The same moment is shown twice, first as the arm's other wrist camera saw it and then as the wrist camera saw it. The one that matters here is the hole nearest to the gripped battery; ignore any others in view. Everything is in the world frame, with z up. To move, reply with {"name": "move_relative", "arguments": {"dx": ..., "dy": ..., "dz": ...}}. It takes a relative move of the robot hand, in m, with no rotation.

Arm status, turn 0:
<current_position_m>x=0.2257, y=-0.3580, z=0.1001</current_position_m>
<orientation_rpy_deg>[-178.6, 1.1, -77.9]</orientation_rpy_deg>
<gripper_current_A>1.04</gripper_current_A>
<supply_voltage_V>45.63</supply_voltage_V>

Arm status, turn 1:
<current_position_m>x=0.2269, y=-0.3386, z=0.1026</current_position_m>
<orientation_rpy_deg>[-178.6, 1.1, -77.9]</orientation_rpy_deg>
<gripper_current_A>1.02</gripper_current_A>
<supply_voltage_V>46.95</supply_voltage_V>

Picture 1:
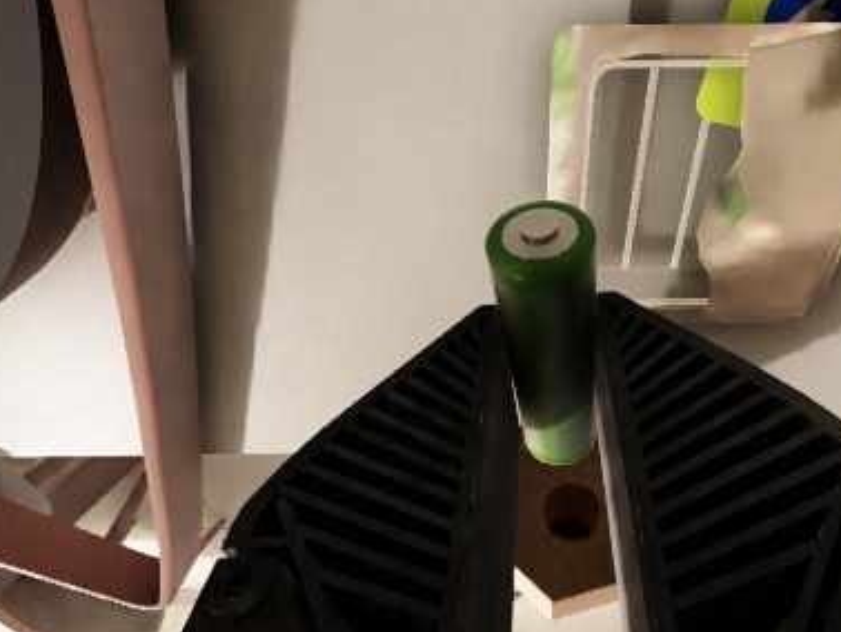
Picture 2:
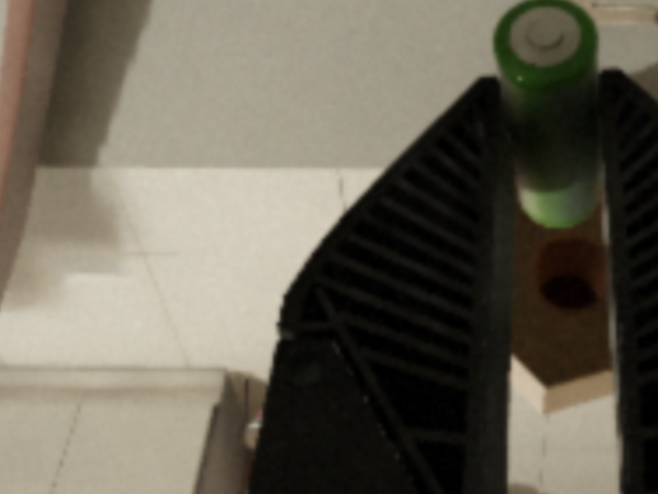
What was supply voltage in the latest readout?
46.95 V
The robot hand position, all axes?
x=0.2269, y=-0.3386, z=0.1026
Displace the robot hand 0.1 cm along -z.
{"name": "move_relative", "arguments": {"dx": 0.0000, "dy": 0.0000, "dz": -0.0010}}
